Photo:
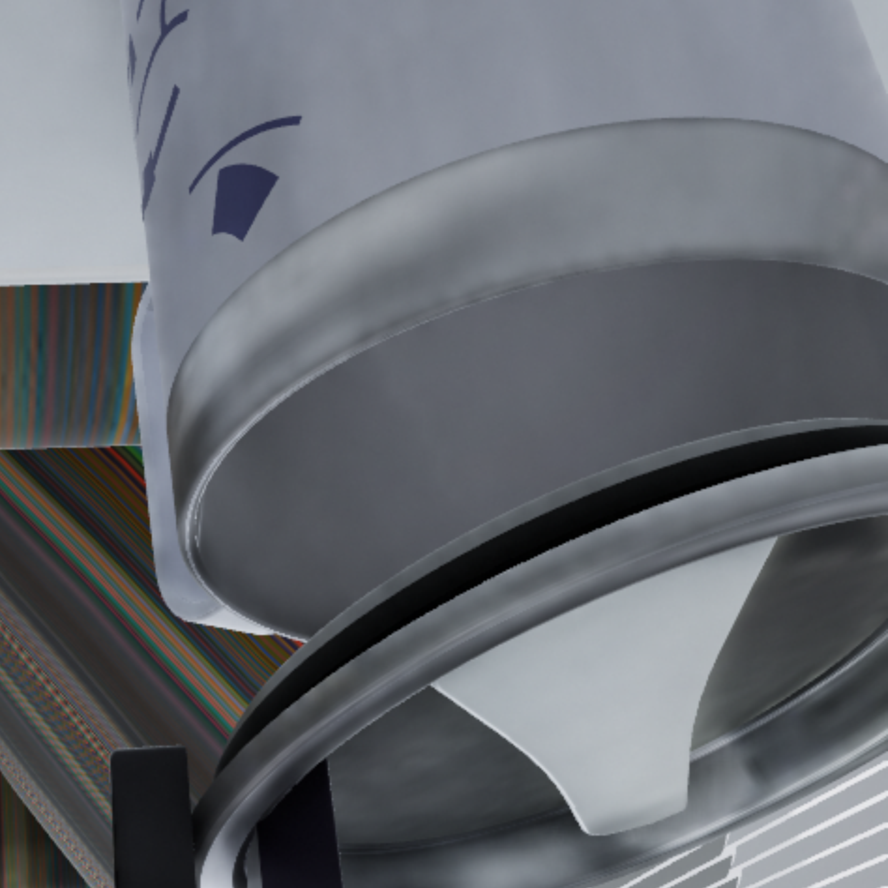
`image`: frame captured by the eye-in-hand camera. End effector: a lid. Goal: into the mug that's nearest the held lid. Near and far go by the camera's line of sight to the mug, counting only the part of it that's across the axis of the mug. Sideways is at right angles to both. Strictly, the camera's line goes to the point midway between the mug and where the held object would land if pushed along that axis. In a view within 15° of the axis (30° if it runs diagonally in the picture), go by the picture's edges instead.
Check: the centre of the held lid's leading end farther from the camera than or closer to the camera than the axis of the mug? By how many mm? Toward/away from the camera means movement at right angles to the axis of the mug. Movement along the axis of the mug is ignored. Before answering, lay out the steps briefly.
Leading end at [583, 671], mug at [558, 502]
Gap along the axis ≈ 24.7 mm
Pushed straight in, it lands at [537, 465]
Its miss has a component of 41.1 px closer to the camera
Scale that way ≈ 4.05 px/mm
Offset = 41.1 / 4.05 = 10.1 mm
Answer: closer, 10.1 mm
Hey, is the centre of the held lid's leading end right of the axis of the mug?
no
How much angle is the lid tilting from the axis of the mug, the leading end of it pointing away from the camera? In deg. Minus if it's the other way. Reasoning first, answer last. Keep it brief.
If it were straight, the lid would be seen about 70° from end-on
It's seen about 69° from end-on
Its back end leans 70 - 69 = 1° closer to the camera, so its leading end points farther from the camera
Answer: 1
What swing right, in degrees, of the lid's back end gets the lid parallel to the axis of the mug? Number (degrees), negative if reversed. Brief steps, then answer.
Leading end at [583, 671]
10 mm back along its center line: [624, 755]
If it were straight, that would be at [603, 762]
The difference has a component of 22.2 px right
At about 10.4 px/mm, that's 22.2 / 10.4 = 2.1 mm
Its back end leans asin(2.1 / 10) = 12° that way, so its leading end points left
Answer: -12
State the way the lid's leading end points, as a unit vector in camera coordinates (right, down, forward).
[-0.28, -0.84, 0.46]
